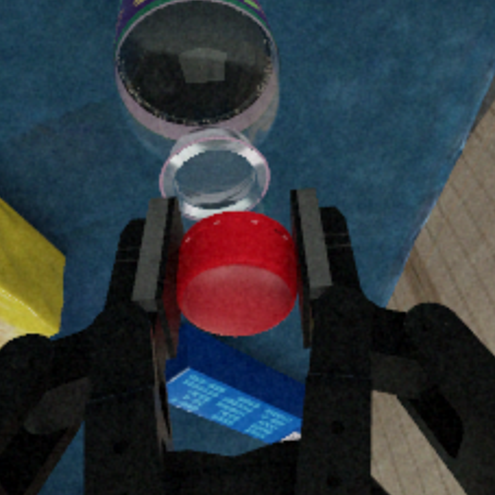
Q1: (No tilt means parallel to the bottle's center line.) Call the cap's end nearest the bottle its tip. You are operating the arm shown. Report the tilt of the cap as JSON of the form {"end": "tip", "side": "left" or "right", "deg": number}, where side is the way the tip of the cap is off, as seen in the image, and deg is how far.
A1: {"end": "tip", "side": "right", "deg": 8}
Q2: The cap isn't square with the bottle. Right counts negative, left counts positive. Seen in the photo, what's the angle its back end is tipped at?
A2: 8°
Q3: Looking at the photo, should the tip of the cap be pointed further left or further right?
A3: It should be pointed further left.
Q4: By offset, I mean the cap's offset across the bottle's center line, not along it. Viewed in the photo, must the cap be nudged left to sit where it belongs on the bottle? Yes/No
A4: Yes
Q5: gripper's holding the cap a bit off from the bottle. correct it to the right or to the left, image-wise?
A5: to the left
